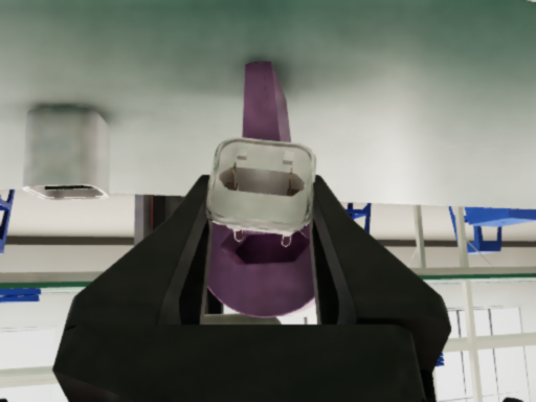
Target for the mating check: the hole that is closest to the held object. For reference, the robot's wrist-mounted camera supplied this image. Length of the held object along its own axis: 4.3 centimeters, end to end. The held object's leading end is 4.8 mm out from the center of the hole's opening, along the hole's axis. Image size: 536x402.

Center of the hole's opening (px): [264, 244]
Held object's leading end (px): [262, 241]
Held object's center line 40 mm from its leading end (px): [261, 181]
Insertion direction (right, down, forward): [0.17, 0.18, 0.97]
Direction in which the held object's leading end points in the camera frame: [0.00, 0.53, 0.85]
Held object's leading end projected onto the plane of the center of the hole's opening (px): [264, 242]
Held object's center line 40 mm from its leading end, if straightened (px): [238, 227]
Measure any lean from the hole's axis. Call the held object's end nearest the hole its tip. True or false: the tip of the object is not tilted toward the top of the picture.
True
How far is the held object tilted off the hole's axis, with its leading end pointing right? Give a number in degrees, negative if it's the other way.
-9
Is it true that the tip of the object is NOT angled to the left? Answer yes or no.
no
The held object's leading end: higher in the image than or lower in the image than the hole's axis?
Higher
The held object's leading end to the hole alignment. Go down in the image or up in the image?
Down
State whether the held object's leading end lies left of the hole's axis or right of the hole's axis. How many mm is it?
Right, 0.1 mm
